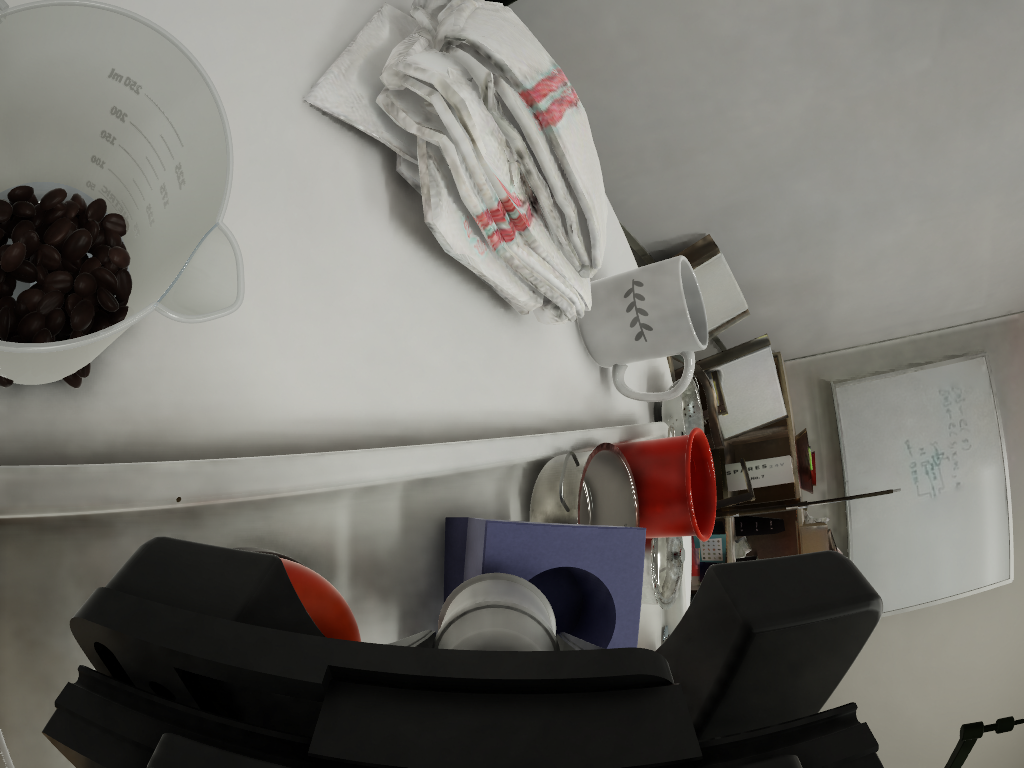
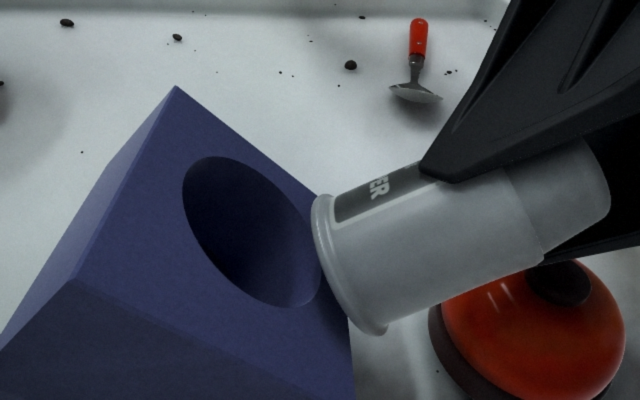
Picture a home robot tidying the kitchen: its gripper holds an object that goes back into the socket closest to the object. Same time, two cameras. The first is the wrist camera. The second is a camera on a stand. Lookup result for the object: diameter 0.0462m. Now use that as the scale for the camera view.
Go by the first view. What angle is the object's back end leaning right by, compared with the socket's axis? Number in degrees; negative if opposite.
-13
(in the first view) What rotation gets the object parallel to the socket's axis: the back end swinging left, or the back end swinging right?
Right
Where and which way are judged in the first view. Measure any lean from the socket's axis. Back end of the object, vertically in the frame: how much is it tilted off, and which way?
2°, up
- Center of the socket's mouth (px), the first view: [562, 623]
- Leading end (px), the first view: [497, 628]
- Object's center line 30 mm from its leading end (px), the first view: [496, 646]
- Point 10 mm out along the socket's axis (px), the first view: [571, 628]
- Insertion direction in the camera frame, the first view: [-0.25, 0.23, 0.94]
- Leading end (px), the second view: [347, 264]
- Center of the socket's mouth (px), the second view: [259, 226]
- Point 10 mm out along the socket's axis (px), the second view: [283, 207]
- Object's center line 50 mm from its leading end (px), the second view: [506, 197]
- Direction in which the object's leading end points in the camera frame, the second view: [-0.86, 0.42, 0.30]
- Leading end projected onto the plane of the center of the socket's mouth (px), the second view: [332, 275]
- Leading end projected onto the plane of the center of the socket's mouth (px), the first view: [493, 624]
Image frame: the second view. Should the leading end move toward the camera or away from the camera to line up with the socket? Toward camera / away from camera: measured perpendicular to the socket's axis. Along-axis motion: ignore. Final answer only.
Toward
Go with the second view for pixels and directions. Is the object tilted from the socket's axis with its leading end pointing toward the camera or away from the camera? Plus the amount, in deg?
Toward, 7 deg
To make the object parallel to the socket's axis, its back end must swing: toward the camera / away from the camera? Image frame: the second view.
Toward
